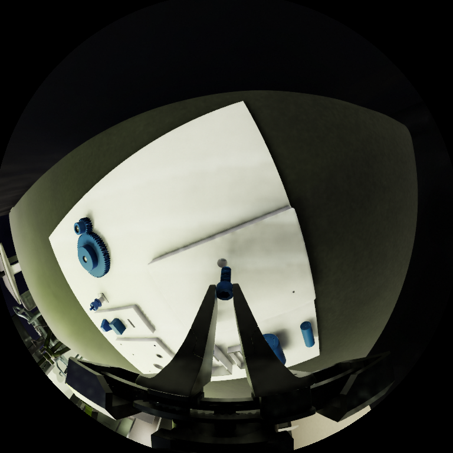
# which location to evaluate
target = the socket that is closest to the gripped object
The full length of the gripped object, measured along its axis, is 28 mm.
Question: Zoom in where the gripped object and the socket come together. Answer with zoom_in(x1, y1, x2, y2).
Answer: zoom_in(170, 240, 270, 340)
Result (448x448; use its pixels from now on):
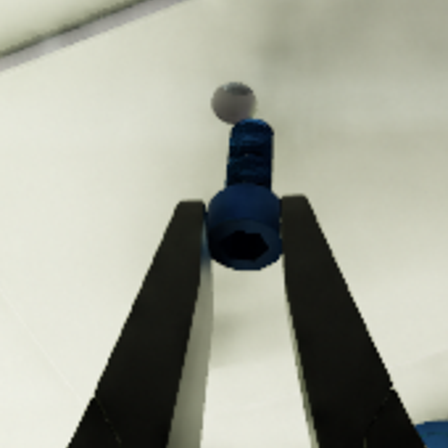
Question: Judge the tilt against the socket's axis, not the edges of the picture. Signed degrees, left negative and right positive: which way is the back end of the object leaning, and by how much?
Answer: +2.1°
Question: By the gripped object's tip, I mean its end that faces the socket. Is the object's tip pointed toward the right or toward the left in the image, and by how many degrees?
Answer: Toward the left, 2.1°
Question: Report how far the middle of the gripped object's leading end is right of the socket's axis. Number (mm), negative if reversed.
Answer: +4
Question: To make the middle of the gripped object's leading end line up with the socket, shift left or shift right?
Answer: left
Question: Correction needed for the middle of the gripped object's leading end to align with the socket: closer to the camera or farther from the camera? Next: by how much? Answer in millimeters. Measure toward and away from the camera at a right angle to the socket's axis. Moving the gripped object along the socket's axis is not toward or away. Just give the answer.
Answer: closer, 1 mm
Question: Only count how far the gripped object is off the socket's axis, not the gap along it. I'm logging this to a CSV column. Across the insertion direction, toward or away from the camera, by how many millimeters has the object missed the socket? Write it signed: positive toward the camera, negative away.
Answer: -1
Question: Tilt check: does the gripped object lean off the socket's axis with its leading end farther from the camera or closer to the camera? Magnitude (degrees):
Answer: closer, 11.4°
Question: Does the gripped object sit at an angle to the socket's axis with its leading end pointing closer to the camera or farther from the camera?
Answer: closer
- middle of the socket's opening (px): (234, 103)
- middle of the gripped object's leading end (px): (252, 133)
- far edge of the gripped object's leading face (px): (249, 150)
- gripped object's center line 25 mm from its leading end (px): (245, 231)
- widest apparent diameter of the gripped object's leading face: 44 px
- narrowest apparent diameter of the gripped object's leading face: 34 px
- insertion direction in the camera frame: [0.05, -0.20, 0.98]
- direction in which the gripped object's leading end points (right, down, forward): [0.04, -0.40, 0.92]
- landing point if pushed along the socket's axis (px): (254, 111)
